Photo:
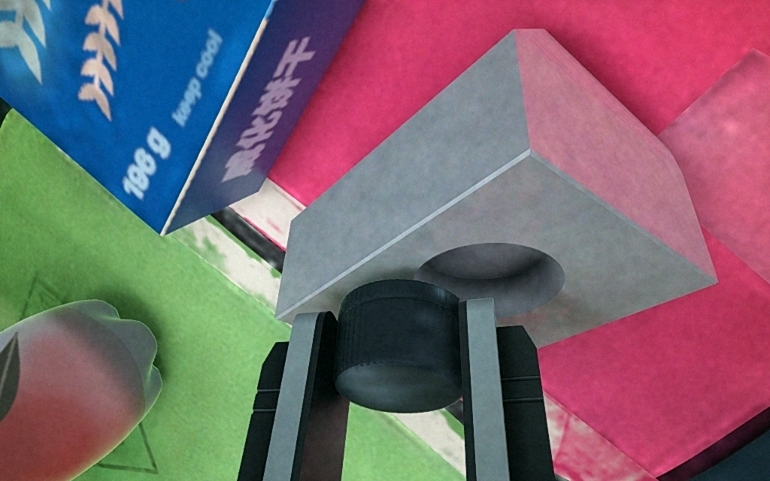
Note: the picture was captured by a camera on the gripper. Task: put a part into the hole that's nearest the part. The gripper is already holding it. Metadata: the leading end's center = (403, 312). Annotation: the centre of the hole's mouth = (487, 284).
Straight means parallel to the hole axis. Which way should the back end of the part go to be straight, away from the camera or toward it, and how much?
Away from the camera, 3 degrees.
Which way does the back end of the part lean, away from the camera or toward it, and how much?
Toward the camera, 3 degrees.
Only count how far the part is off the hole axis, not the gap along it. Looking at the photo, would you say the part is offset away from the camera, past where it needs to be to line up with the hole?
Yes
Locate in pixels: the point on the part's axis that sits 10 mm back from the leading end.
(402, 353)
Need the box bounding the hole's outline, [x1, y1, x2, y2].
[413, 243, 564, 318]
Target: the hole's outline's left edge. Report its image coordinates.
(412, 285)
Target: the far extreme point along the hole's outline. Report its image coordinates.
(484, 318)
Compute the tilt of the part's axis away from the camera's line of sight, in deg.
60
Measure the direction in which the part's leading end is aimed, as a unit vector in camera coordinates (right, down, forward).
[0.05, -0.79, 0.61]
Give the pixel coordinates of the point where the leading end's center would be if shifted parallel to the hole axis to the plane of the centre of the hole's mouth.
(403, 294)
